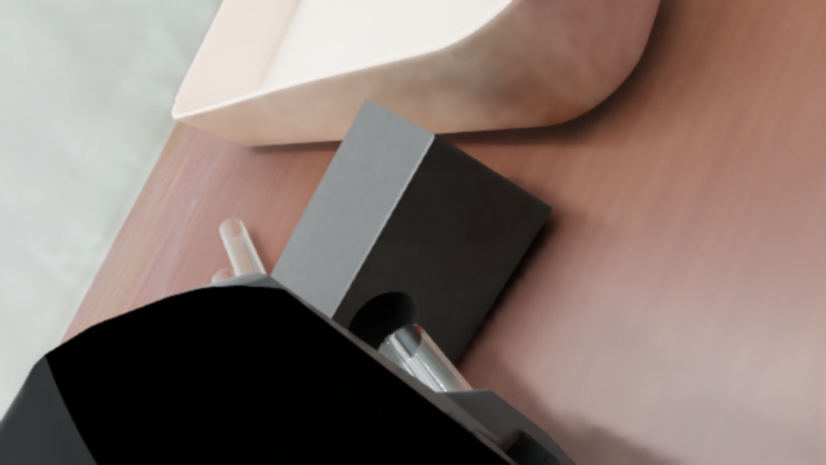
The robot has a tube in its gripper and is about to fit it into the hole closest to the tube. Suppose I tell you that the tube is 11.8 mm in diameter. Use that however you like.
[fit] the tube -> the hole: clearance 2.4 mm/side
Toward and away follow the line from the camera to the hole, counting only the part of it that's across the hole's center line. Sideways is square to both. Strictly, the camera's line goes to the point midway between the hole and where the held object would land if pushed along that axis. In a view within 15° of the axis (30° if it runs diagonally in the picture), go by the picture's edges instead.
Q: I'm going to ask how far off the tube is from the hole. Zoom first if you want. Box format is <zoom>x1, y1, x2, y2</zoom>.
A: <zoom>350, 250, 500, 400</zoom>
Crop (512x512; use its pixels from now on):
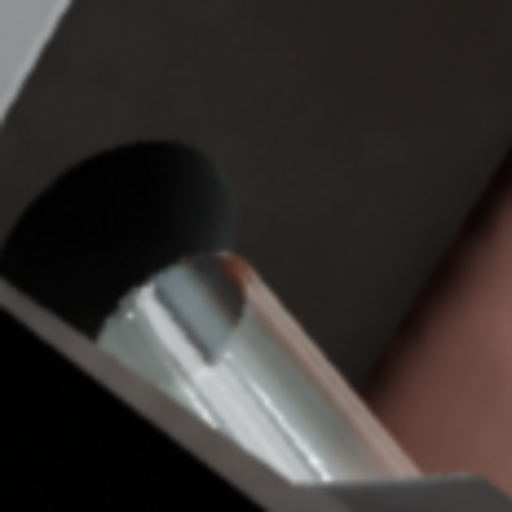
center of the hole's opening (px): [119, 257]
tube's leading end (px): [173, 325]
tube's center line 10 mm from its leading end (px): [262, 440]
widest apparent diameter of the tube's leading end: 190 px
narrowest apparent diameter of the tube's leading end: 105 px
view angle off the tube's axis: 56 degrees
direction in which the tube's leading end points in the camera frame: [-0.53, -0.51, 0.67]
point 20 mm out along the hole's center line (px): [283, 476]
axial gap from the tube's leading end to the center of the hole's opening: 2.2 mm
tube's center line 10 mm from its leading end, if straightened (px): [252, 429]
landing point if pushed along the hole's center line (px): [158, 304]
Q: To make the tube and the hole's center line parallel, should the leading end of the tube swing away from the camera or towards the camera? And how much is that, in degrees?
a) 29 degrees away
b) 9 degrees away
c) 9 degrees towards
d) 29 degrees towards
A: b
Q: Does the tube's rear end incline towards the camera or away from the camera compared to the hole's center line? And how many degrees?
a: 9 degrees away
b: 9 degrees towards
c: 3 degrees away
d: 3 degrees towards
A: a
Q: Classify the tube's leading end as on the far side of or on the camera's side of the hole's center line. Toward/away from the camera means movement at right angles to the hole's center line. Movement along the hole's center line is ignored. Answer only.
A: far side
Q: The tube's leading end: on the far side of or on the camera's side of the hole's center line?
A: far side
